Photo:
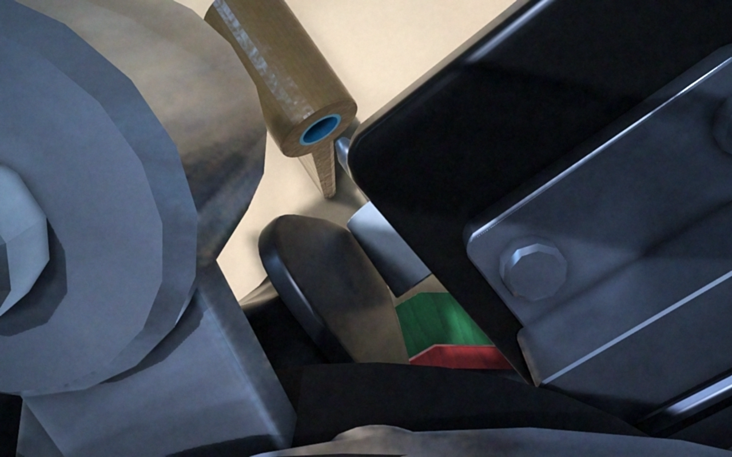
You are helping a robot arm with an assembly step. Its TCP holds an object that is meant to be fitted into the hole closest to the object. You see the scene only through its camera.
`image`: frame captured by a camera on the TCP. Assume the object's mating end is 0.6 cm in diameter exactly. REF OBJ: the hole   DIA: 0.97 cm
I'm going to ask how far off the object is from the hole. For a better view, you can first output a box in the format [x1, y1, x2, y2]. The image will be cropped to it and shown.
[290, 60, 390, 160]
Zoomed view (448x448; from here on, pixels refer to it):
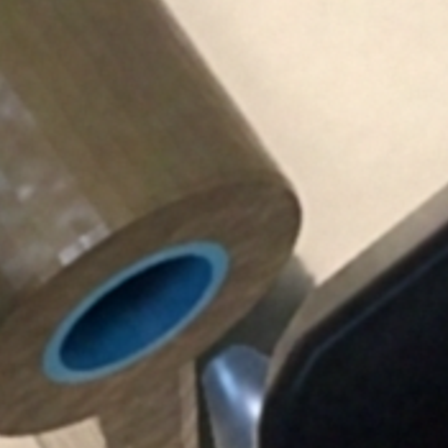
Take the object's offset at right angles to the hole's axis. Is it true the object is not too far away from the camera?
Yes
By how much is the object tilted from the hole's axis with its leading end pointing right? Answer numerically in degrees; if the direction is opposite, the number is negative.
-1
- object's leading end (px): (222, 358)
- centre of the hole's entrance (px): (136, 313)
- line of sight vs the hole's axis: 68°
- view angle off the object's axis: 74°
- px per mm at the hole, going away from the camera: 7.1
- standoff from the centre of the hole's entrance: 6.2 mm
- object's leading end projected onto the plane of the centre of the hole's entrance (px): (158, 265)
